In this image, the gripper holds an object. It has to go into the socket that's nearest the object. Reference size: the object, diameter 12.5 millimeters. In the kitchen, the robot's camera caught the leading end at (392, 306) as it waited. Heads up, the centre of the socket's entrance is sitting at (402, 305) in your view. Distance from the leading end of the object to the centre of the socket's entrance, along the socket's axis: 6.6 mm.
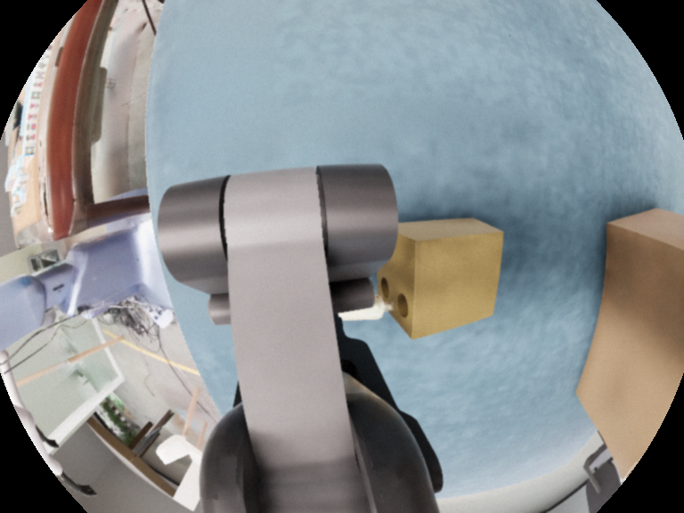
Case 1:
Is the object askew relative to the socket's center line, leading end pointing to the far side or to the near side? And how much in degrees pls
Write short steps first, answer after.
Leading end at (392, 306)
10 mm back along its center line: (373, 307)
If it were straight, that would be at (374, 309)
The difference has a component of 1.2 px to the far side
At about 0.54 px/mm, that's 1.2 / 0.54 = 2.2 mm
Its back end leans asin(2.2 / 10) = 13° that way, so its leading end points to the near side
Answer: 13° to the near side
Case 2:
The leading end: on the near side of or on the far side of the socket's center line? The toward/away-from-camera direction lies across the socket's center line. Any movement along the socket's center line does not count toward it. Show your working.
Leading end at (392, 306), socket at (402, 305)
Gap along the axis ≈ 6.6 mm
Pushed straight in, it lands at (404, 304)
Its miss has a component of 1.9 px to the near side
Scale that way ≈ 0.73 px/mm
Offset = 1.9 / 0.73 = 2.6 mm
Answer: near side
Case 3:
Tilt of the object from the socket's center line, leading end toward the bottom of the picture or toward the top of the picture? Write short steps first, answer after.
Leading end at (392, 306)
10 mm back along its center line: (373, 307)
If it were straight, that would be at (374, 309)
The difference has a component of 2.7 px toward the top of the picture
At about 1.95 px/mm, that's 2.7 / 1.95 = 1.4 mm
Its back end leans asin(1.4 / 10) = 8° that way, so its leading end points toward the bottom of the picture
Answer: down
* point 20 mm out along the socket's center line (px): (367, 312)
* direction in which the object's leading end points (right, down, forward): [1.00, -0.04, -0.07]
